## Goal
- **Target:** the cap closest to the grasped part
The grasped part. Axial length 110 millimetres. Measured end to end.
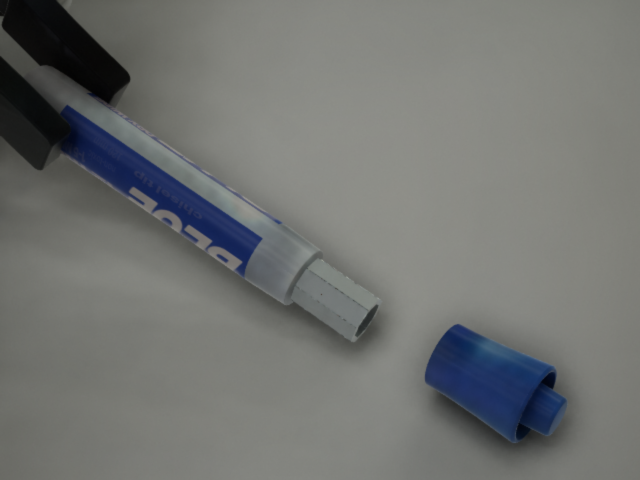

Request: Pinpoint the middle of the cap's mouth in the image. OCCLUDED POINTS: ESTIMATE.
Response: (444, 354)
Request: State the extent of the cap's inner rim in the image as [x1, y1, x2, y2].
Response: [426, 327, 460, 382]
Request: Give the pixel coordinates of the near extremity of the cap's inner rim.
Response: (435, 349)
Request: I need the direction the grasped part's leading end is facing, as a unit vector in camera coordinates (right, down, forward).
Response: [0.80, 0.54, -0.26]
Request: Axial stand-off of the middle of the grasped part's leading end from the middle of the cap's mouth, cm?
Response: 2.10 cm
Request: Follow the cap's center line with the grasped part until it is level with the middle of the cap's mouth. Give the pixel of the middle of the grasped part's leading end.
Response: (440, 362)
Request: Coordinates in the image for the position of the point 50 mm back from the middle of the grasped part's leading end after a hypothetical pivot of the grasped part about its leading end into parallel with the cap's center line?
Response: (215, 235)
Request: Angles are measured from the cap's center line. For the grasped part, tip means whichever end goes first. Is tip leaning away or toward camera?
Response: away
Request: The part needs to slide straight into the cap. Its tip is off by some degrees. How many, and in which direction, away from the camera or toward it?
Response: 13 degrees, away from the camera.
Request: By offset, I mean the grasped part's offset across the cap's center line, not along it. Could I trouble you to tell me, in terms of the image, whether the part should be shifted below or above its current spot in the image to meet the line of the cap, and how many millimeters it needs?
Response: Above, 2.0 mm
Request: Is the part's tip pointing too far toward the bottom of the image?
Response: Yes
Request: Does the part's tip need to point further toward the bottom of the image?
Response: No
